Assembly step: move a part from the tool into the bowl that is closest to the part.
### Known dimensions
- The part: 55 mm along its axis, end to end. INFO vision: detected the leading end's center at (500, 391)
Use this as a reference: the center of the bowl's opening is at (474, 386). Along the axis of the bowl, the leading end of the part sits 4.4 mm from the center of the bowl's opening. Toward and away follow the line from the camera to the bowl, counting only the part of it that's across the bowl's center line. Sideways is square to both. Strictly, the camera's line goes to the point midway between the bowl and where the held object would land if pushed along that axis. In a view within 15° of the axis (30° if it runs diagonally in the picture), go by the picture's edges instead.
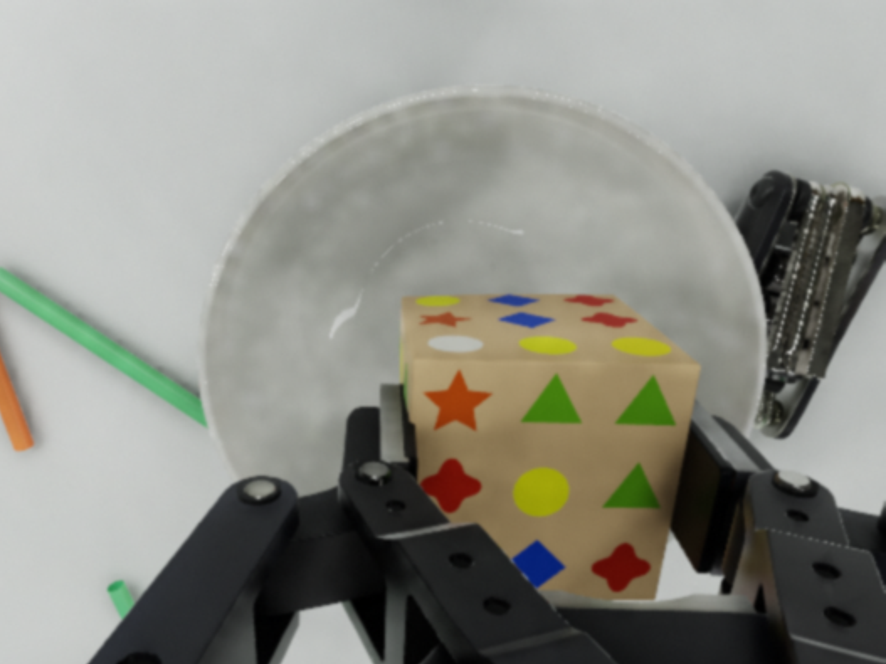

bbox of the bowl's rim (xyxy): [210, 99, 751, 605]
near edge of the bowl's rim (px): (383, 116)
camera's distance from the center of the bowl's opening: 20.5 cm
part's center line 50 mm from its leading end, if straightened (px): (534, 482)
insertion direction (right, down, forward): [0.05, -0.39, 0.92]
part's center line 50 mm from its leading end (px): (536, 478)
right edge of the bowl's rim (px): (753, 297)
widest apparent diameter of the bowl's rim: 545 px
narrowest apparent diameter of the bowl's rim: 500 px
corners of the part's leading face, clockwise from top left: (401, 293), (614, 292), (591, 481), (398, 480)
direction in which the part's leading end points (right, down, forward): [0.05, -0.37, 0.93]
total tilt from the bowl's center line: 1°
